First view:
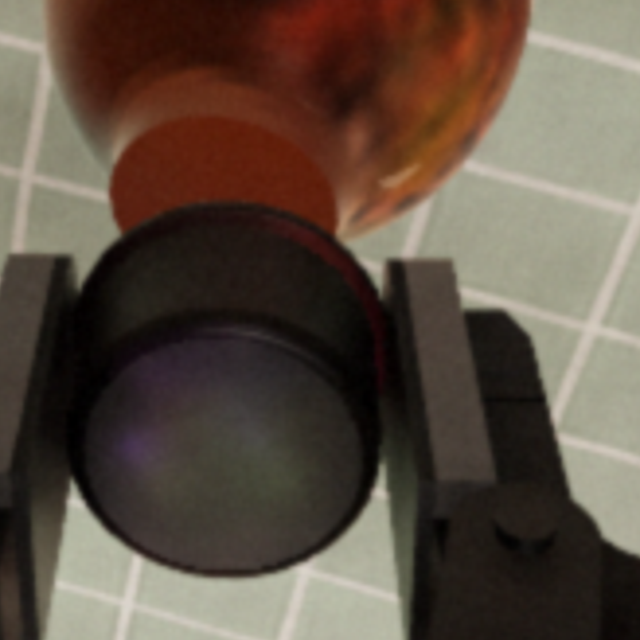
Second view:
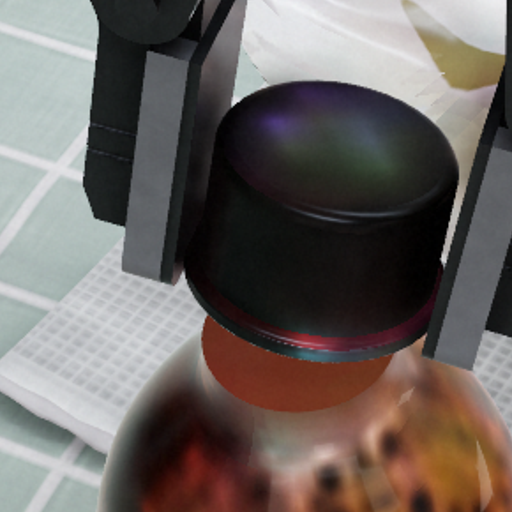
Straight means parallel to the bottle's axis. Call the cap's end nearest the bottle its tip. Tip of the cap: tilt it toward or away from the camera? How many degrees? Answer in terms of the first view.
Toward, 14°

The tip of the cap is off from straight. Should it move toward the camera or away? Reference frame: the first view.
toward

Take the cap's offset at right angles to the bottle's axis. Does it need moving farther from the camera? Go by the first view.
No.

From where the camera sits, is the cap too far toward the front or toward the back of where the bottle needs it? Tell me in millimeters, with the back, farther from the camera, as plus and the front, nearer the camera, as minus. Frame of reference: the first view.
+2.7 mm

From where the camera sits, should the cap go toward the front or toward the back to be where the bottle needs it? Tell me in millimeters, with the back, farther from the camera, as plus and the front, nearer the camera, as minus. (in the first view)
-2.7 mm

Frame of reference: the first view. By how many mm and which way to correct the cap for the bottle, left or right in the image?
4.5 mm left

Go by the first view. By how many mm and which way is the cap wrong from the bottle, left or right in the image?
4.5 mm right

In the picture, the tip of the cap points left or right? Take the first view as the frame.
left

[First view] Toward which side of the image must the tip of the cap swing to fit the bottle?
Right

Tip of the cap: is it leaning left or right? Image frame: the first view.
Left.
